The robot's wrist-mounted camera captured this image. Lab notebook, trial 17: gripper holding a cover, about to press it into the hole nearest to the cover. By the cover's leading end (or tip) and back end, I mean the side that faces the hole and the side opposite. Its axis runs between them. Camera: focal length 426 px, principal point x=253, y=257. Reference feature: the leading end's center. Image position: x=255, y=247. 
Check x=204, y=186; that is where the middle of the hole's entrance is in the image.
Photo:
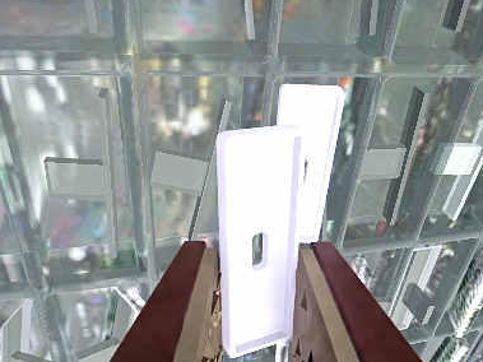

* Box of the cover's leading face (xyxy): [214, 122, 295, 348]
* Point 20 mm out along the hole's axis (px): x=231, y=245
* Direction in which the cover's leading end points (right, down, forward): [-0.45, -0.45, 0.77]
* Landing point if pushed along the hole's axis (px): x=217, y=174
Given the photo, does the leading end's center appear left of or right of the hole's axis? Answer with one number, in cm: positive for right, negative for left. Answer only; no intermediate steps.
+0.33
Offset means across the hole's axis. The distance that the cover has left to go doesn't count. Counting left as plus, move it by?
3.3 mm
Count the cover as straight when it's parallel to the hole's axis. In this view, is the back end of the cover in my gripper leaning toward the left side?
No
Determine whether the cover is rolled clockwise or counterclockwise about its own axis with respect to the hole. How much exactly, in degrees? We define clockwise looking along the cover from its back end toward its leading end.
Counterclockwise, 1°
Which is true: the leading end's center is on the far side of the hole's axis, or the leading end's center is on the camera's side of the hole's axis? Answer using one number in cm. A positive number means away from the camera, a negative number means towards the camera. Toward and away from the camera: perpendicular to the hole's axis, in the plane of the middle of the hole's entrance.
-0.10
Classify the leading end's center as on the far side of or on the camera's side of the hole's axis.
Camera's side
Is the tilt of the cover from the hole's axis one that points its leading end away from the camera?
Yes
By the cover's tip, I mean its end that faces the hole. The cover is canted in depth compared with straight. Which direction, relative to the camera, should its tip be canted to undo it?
Toward the camera
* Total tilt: 12°
